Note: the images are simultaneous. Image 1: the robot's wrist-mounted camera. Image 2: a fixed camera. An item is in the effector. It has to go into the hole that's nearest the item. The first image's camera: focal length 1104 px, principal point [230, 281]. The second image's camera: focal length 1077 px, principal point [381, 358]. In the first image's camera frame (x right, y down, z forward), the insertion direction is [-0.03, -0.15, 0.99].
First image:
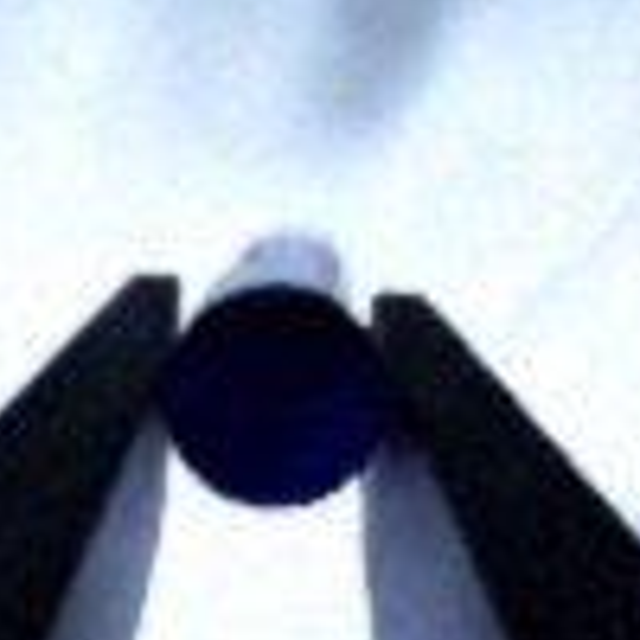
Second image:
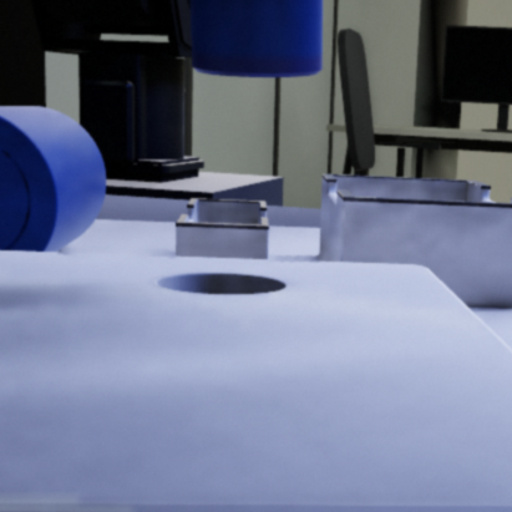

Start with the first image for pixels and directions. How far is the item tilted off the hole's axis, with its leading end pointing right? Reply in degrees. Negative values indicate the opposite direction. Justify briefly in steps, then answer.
Leading end at [265, 328]
30 mm back along its center line: [268, 361]
If it were straight, that would be at [287, 395]
The difference has a component of 19.2 px left
At about 11.45 px/mm, that's 19.2 / 11.45 = 1.7 mm
Its rear end leans asin(1.7 / 30) = 3° that way, so its leading end points right
Answer: 3
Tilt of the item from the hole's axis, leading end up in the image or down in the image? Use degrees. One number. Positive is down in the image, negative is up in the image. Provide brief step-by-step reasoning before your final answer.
Leading end at [265, 328]
30 mm back along its center line: [268, 361]
If it were straight, that would be at [287, 395]
The difference has a component of 34.1 px up in the image
At about 11.17 px/mm, that's 34.1 / 11.17 = 3.1 mm
Its rear end leans asin(3.1 / 30) = 6° that way, so its leading end points down in the image
Answer: 6
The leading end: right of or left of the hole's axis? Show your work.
Leading end at [265, 328], hole at [292, 287]
Gap along the axis ≈ 27.2 mm
Pushed straight in, it lands at [252, 289]
Its miss has a component of 39.9 px left
Scale that way ≈ 7.2 px/mm
Offset = 39.9 / 7.2 = 5.5 mm
Answer: left
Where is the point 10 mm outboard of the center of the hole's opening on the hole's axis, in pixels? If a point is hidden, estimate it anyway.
[298, 299]
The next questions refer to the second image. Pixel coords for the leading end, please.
[257, 71]
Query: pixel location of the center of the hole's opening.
[221, 282]
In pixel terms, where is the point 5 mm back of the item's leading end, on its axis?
[257, 29]
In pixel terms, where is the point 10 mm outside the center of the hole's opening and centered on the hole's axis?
[222, 207]
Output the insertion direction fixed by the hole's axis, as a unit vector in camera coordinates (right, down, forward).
[-0.05, 0.97, 0.23]
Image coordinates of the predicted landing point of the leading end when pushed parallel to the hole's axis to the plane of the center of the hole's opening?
[252, 288]
